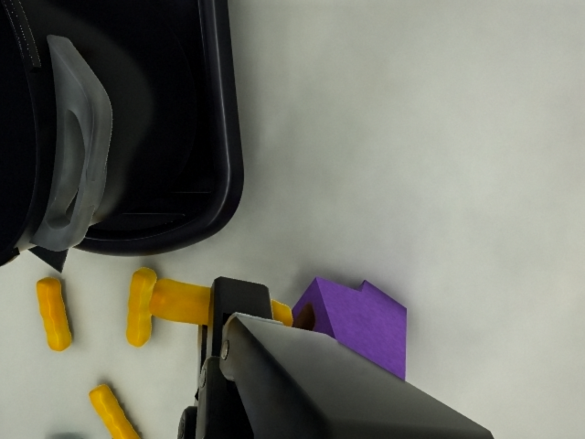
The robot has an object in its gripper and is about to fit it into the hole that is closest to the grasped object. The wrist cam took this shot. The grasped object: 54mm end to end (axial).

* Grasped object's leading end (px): (289, 322)
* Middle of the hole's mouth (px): (304, 323)
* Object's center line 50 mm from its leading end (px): (162, 297)
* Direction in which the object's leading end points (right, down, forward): [0.91, 0.27, 0.33]
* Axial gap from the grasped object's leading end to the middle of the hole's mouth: 10.3 mm
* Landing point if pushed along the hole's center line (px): (310, 328)
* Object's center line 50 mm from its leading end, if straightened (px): (166, 287)
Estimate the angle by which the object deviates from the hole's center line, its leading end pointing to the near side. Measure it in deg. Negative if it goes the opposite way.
5
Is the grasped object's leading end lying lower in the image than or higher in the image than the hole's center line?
Lower
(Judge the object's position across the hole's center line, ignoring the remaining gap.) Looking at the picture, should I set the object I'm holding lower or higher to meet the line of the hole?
higher
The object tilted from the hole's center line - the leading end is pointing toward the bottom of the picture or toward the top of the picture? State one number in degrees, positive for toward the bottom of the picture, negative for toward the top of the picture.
-4
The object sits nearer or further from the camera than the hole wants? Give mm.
Nearer, 6.3 mm.
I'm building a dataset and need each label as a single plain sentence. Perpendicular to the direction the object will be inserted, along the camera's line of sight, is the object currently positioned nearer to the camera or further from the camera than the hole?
It is positioned nearer to the camera.
